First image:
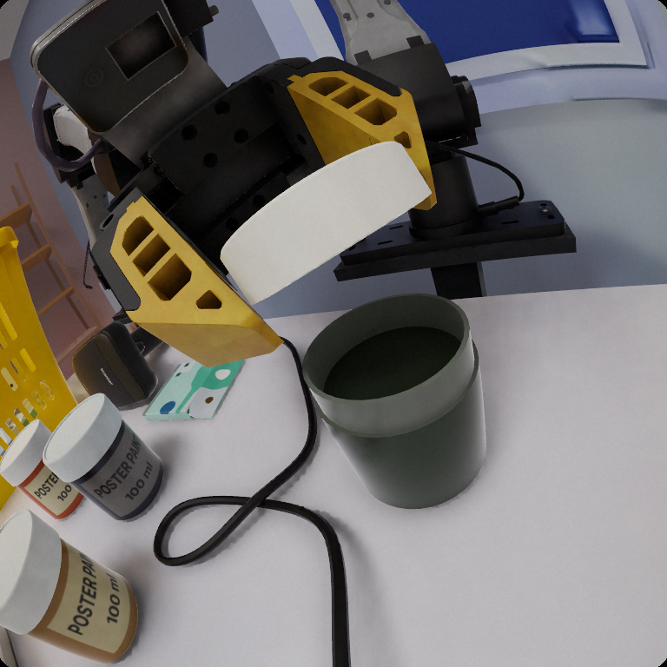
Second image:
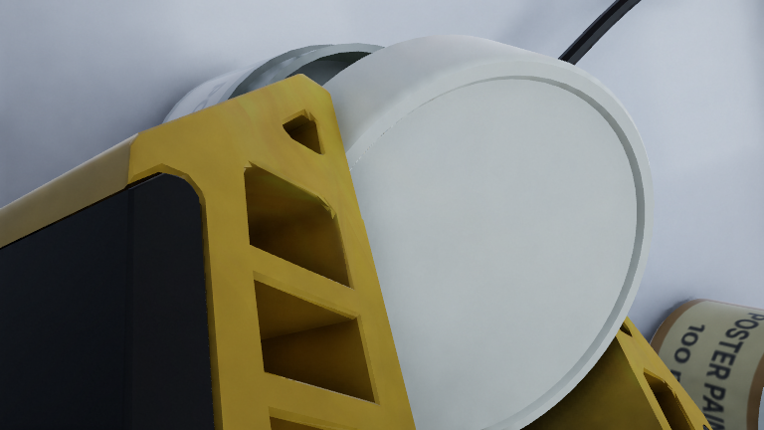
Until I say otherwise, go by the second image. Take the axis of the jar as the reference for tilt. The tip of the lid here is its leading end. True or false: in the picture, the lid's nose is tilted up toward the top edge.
True

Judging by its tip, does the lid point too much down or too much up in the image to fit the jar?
up

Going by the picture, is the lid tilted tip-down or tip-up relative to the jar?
tip-up

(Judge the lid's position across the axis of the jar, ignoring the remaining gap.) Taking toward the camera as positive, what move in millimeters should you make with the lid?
-2.9 mm

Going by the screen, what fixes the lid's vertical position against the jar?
Bring it higher

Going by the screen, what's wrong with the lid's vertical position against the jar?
It's low
